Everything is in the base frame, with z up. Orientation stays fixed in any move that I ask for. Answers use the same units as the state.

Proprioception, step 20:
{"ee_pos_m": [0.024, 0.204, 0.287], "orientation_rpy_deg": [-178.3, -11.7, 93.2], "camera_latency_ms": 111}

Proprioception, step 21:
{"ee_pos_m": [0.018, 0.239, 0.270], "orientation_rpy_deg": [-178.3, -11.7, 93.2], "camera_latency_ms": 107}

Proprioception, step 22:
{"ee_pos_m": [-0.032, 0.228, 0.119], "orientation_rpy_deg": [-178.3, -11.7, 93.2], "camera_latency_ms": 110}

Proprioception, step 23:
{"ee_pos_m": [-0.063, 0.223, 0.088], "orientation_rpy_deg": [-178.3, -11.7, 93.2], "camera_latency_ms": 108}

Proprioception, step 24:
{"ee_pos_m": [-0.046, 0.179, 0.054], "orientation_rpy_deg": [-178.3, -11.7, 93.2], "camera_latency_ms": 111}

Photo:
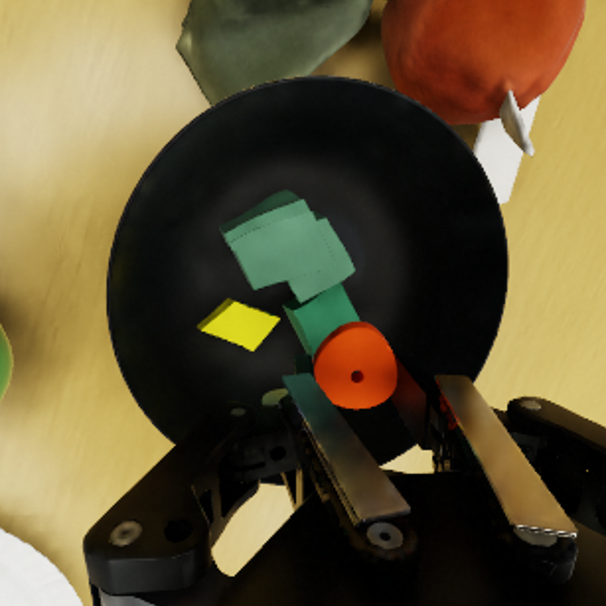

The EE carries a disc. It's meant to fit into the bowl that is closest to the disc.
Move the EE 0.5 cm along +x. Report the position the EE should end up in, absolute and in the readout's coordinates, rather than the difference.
[-0.041, 0.179, 0.054]
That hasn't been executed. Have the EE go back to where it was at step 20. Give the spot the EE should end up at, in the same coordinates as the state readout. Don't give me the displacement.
[0.024, 0.204, 0.287]
